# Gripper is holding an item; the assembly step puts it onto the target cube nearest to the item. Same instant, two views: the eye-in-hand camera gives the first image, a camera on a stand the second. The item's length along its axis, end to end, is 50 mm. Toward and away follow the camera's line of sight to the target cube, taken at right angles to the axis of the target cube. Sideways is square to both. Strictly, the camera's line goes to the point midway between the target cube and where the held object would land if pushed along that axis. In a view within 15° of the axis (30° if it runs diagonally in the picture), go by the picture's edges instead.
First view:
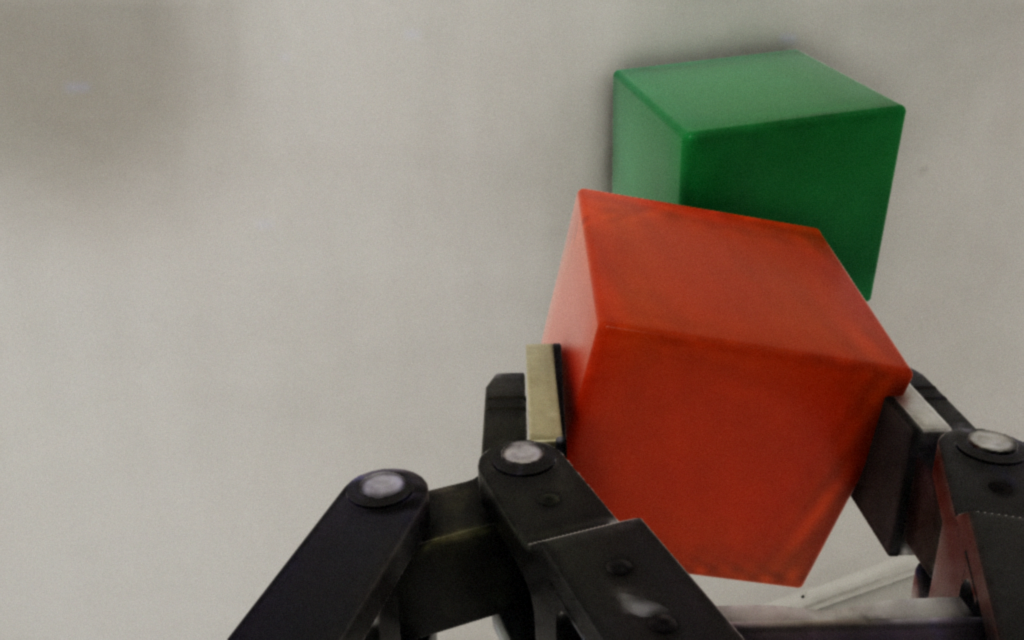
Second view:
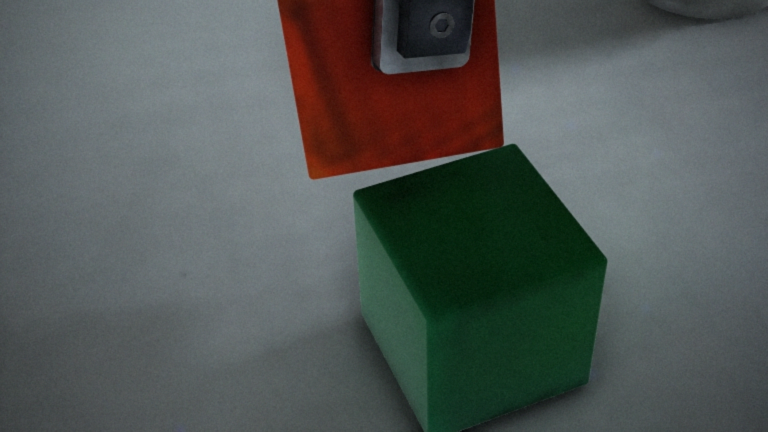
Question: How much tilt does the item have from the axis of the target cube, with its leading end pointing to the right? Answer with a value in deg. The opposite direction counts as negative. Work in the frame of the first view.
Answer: 9

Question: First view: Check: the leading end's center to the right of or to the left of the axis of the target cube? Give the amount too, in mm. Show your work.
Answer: Leading end at (666, 311), target cube at (786, 226)
Gap along the axis ≈ 12.8 mm
Pushed straight on, it lands at (646, 282)
Its miss has a component of 141.7 px to the left
Scale that way ≈ 4.6 px/mm
Offset = 141.7 / 4.6 = 30.8 mm
Answer: 30.8 mm left

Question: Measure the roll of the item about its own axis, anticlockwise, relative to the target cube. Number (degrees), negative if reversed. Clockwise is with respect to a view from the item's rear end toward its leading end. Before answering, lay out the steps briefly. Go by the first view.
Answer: Across its leading end, its midline runs from (552, 292) to (778, 328)
Matched to the target cube, that would run from (549, 316) to (784, 305)
So it's rolled about 13° clockwise
Answer: -13

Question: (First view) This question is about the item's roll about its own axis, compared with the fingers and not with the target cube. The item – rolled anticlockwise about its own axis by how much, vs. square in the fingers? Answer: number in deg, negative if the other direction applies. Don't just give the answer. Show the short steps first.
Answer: Across its leading end, its midline runs from (552, 292) to (778, 328)
Square in the fingers, that would run from (549, 314) to (784, 307)
So it's rolled about 12° clockwise
Answer: -12

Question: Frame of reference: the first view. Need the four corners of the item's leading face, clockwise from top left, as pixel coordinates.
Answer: (578, 185), (820, 226), (742, 417), (529, 386)

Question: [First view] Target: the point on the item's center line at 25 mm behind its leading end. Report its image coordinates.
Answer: (686, 381)

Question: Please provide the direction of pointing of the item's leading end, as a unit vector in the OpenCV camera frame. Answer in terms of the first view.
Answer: [0.00, -0.53, 0.85]

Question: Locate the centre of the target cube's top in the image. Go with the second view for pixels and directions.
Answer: (475, 222)

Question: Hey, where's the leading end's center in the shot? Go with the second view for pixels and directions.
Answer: (393, 120)

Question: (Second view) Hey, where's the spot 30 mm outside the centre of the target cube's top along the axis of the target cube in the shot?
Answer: (478, 131)

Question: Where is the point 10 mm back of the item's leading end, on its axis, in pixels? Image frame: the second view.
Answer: (389, 86)

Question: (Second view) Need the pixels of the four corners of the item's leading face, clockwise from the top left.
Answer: (295, 96), (465, 67), (505, 148), (309, 182)

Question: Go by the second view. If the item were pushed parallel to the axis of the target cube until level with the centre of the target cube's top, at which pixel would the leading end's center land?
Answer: (394, 157)
